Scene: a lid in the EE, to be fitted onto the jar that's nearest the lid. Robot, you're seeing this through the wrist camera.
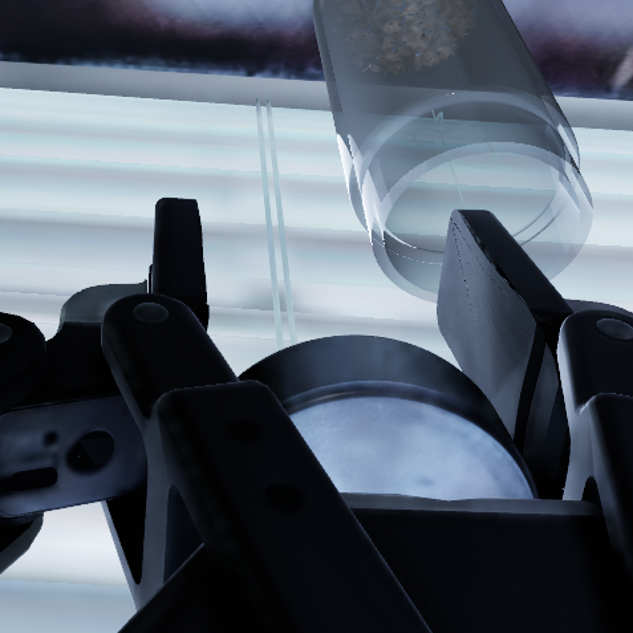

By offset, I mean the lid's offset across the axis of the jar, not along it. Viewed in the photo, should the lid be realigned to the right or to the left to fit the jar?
Right

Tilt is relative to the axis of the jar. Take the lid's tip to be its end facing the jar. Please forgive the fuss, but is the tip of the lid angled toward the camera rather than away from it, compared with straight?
No

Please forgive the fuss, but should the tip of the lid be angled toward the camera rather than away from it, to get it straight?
Yes

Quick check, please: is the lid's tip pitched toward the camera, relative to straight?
No

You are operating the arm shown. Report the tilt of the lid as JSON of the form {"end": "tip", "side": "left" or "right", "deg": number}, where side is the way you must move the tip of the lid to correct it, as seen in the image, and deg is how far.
{"end": "tip", "side": "right", "deg": 6.9}
